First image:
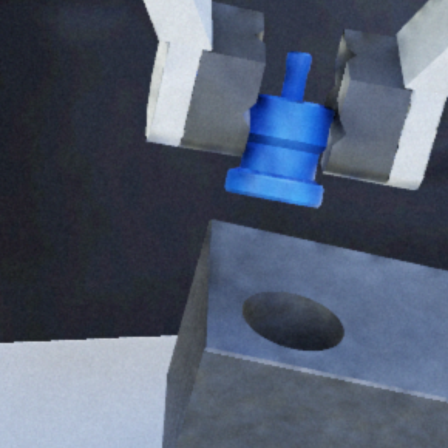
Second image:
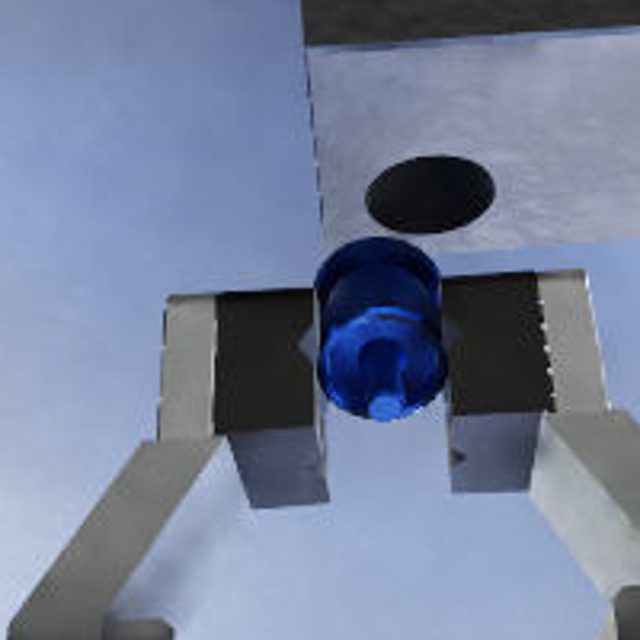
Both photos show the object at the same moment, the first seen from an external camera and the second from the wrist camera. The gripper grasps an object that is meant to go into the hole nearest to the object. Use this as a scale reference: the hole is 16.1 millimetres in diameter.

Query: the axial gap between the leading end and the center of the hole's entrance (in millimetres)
16.9 mm
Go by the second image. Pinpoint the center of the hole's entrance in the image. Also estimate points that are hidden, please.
(430, 197)
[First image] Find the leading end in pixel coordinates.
(272, 199)
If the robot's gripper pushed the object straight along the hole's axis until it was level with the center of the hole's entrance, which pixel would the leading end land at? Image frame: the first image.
(245, 292)
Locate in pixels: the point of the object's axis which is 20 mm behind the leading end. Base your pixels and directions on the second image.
(383, 393)
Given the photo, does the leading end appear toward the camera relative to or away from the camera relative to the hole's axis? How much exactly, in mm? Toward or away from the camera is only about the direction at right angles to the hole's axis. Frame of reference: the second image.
toward, 5.7 mm
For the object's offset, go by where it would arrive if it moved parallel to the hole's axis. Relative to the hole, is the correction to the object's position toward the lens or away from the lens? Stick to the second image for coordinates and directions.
Away from the lens
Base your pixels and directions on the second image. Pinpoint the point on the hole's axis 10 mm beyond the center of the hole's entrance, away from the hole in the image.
(438, 263)
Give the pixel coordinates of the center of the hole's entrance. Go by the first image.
(293, 320)
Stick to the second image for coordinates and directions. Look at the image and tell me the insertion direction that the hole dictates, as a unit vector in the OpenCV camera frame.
[-0.09, -0.85, 0.52]
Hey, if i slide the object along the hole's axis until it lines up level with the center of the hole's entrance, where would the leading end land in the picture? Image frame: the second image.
(367, 174)
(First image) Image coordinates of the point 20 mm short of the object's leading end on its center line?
(296, 68)
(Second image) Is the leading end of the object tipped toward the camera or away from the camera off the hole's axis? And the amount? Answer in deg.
away, 28°
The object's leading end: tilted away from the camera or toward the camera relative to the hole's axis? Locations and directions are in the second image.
away
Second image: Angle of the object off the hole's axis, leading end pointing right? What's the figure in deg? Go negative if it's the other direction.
0
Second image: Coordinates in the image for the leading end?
(378, 293)
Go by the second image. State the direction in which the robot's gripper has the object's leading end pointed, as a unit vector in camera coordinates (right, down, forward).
[-0.05, -0.51, 0.86]
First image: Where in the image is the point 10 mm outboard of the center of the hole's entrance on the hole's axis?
(309, 266)
